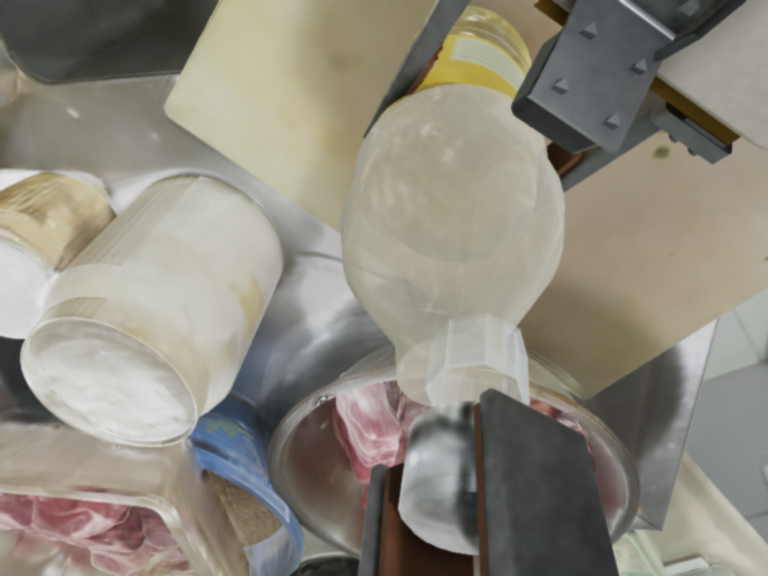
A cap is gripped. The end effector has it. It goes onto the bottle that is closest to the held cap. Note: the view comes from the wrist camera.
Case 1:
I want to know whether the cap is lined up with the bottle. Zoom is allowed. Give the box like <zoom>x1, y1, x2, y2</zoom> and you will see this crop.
<zoom>320, 276, 620, 576</zoom>
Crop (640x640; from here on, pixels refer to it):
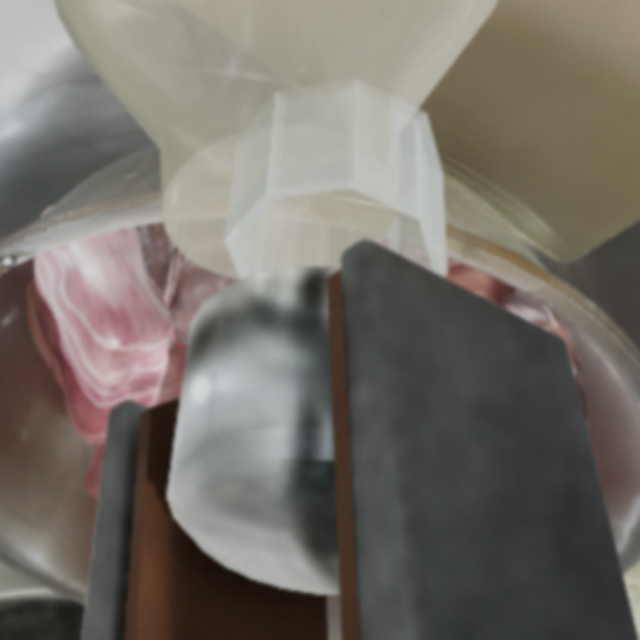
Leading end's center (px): (327, 354)
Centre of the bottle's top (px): (335, 257)
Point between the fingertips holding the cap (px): (324, 382)
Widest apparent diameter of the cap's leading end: 285 px
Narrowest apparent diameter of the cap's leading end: 164 px
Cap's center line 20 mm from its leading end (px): (319, 531)
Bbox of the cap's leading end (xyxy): [187, 266, 471, 431]
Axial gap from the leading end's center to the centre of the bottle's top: 10.1 mm
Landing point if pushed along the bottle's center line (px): (330, 282)
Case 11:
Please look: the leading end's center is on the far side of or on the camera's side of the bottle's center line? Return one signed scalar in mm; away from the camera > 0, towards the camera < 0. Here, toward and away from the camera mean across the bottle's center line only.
4.1
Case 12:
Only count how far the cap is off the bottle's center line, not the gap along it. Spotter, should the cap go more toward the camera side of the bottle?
Yes
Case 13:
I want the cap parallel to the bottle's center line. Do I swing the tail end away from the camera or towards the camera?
Towards
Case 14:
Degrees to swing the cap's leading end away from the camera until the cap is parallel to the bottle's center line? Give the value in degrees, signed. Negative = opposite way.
4.5
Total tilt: 4.5°
